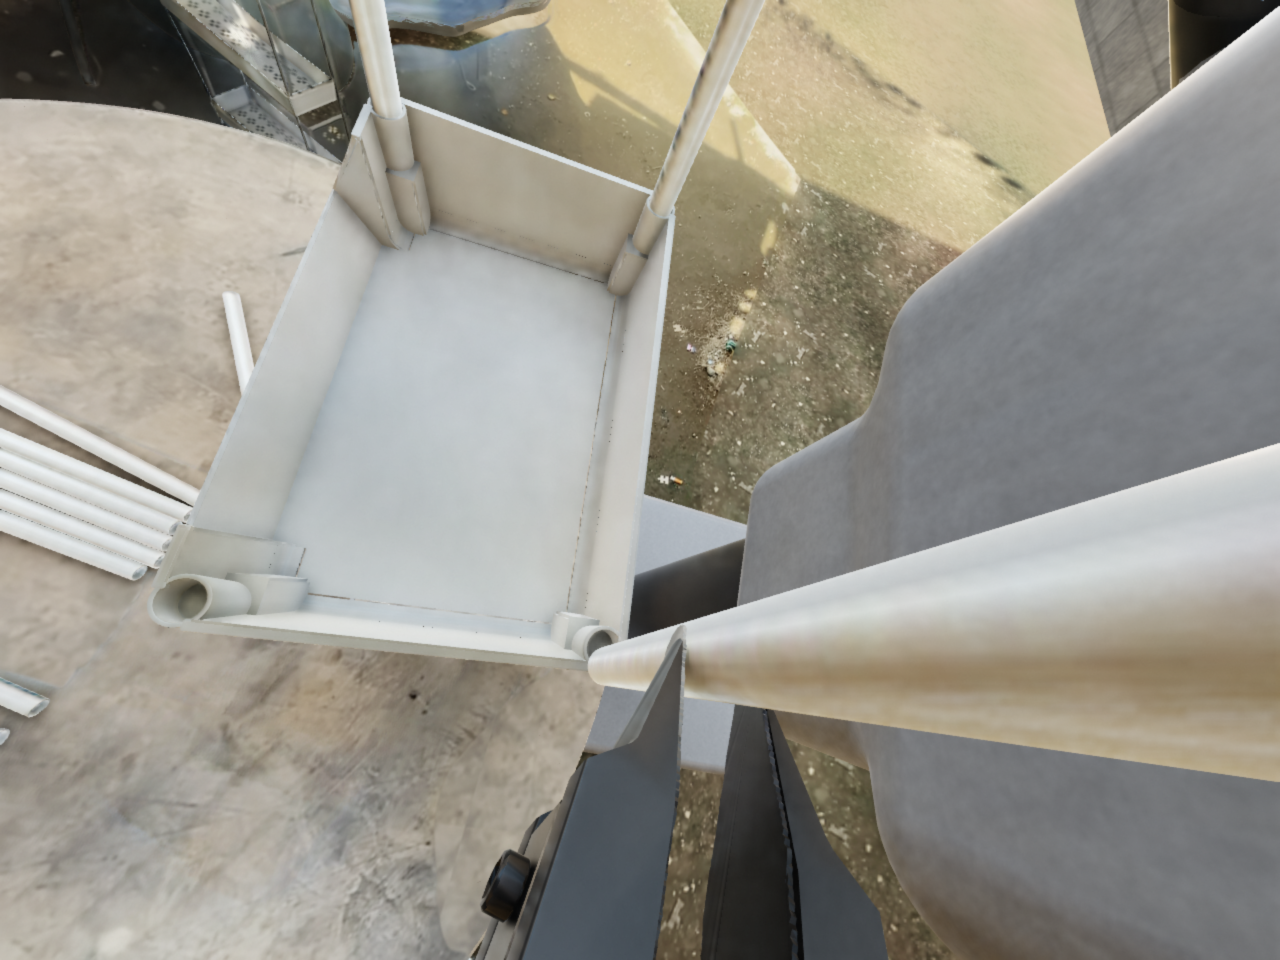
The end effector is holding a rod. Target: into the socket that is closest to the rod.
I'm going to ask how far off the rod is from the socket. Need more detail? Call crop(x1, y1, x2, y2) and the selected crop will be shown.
crop(540, 600, 670, 730)
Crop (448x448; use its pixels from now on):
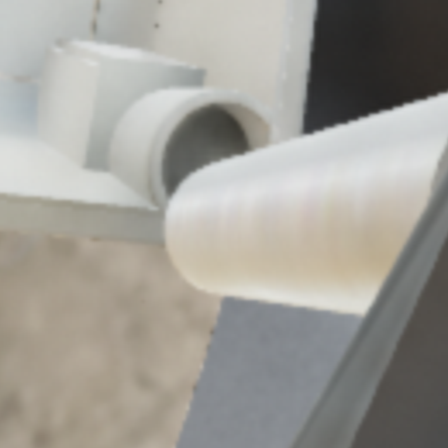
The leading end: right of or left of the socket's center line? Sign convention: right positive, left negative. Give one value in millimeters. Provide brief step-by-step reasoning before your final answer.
Leading end at (224, 227), socket at (221, 166)
Gap along the axis ≈ 12.1 mm
Pushed straight in, it lands at (202, 219)
Its miss has a component of 17.7 px left
Scale that way ≈ 7.92 px/mm
Offset = 17.7 / 7.92 = 2.2 mm
=> -2.2
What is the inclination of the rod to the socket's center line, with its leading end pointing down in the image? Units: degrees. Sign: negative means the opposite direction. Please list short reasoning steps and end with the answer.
Leading end at (224, 227)
50 mm back along its center line: (320, 219)
If it were straight, that would be at (354, 272)
The difference has a component of 53.7 px up in the image
At about 12.2 px/mm, that's 53.7 / 12.2 = 4.4 mm
Its rear end leans asin(4.4 / 50) = 5° that way, so its leading end points down in the image
=> 5
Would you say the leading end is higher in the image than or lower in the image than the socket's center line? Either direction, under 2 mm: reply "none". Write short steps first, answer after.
Leading end at (224, 227), socket at (221, 166)
Gap along the axis ≈ 12.1 mm
Pushed straight in, it lands at (202, 219)
Its miss has a component of 53.0 px down in the image
Scale that way ≈ 8.62 px/mm
Offset = 53.0 / 8.62 = 6.1 mm
=> lower
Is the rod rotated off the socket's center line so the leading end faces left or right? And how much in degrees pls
right, 4 deg
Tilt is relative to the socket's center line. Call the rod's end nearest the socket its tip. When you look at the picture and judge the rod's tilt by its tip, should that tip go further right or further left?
The tip should go further left.
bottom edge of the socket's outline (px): (219, 231)
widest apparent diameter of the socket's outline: 128 px
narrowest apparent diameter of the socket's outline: 117 px
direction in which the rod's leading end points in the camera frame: [-0.23, 0.37, 0.90]
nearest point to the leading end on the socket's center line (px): (244, 170)
